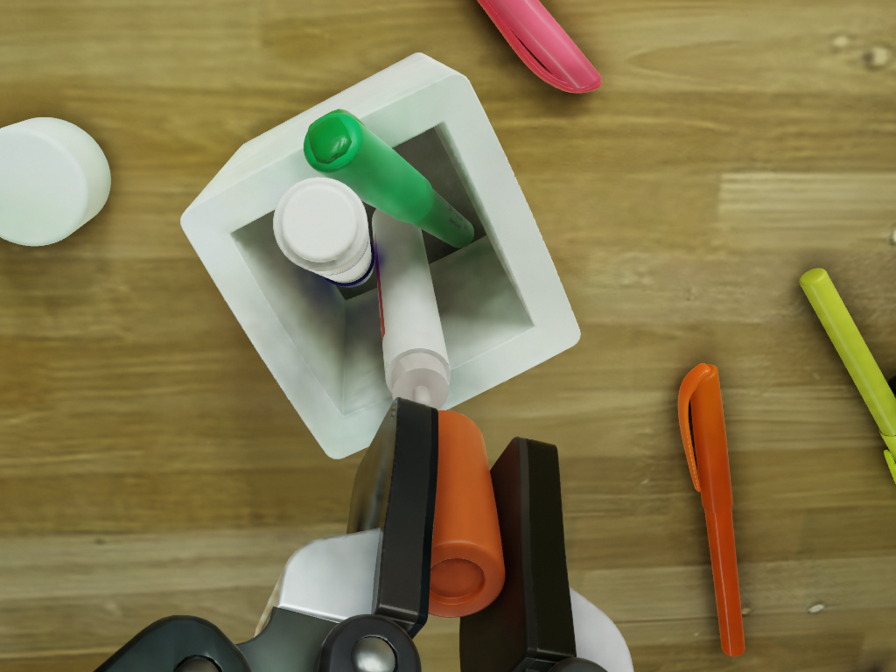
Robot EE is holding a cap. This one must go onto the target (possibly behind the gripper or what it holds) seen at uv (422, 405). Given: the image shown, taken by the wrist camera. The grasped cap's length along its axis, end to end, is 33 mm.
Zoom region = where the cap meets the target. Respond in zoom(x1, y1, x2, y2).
zoom(330, 320, 610, 600)
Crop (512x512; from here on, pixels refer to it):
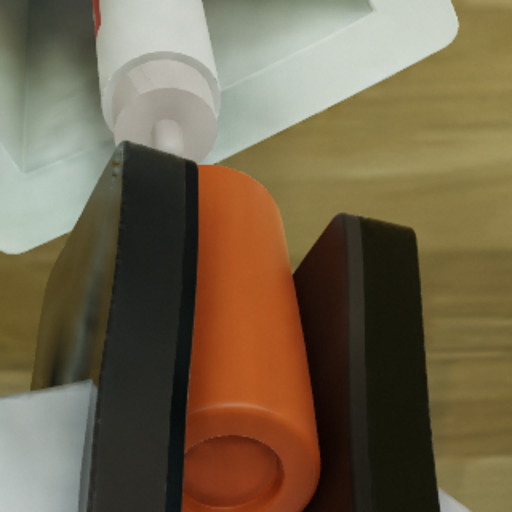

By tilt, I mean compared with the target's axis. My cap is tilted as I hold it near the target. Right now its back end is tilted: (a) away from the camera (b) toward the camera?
a

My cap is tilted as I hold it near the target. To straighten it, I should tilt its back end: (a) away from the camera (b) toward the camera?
b

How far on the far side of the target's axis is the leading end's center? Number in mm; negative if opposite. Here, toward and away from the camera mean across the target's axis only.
-3.0
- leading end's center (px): (200, 232)
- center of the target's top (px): (169, 155)
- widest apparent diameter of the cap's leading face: 164 px
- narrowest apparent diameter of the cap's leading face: 134 px
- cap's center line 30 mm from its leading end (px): (224, 452)
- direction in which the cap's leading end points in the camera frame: [-0.07, -0.46, 0.88]
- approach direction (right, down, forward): [-0.10, -0.36, 0.93]
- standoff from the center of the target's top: 23.6 mm
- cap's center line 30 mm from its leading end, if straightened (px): (235, 420)
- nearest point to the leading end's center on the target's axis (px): (186, 262)
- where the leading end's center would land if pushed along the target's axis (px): (181, 128)
